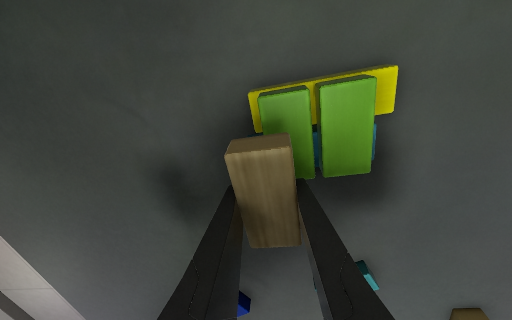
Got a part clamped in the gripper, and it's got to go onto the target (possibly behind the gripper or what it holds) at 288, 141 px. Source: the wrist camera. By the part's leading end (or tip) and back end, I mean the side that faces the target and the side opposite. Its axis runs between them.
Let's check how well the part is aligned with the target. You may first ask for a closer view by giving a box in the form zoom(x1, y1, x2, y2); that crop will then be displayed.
zoom(130, 0, 380, 250)
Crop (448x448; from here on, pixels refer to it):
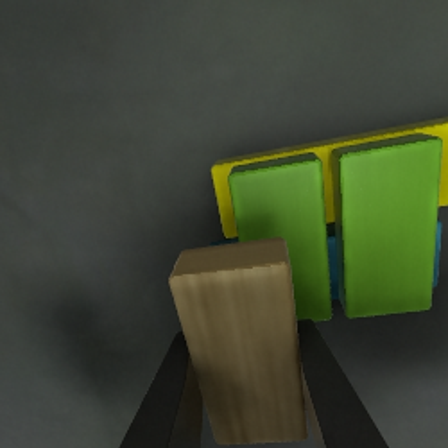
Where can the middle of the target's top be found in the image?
(284, 254)
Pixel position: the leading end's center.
(248, 332)
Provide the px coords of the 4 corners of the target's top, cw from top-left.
(225, 174), (323, 157), (333, 321), (253, 330)
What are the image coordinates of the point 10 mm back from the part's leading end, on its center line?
(247, 355)
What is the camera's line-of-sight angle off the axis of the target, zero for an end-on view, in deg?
22
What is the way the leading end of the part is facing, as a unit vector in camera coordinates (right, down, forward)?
[0.08, -0.50, 0.86]
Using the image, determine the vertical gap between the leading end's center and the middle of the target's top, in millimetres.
25.1
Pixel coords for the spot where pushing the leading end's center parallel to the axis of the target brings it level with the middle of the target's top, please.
(250, 290)
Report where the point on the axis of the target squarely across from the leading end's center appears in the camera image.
(288, 290)
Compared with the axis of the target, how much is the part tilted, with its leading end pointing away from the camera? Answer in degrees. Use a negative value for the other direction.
-3
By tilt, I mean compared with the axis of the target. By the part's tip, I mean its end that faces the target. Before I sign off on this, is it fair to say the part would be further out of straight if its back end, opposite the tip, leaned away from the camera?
Yes
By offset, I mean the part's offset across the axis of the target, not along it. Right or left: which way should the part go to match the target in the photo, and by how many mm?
Right, 11.2 mm
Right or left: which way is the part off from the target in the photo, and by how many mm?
Left, 11.2 mm
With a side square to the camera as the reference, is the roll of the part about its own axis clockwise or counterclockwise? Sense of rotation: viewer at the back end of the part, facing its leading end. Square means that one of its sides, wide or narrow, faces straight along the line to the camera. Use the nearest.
counterclockwise
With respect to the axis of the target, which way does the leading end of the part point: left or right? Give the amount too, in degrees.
1° left
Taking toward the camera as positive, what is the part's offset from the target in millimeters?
-13.1 mm
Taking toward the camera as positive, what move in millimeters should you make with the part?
13.1 mm
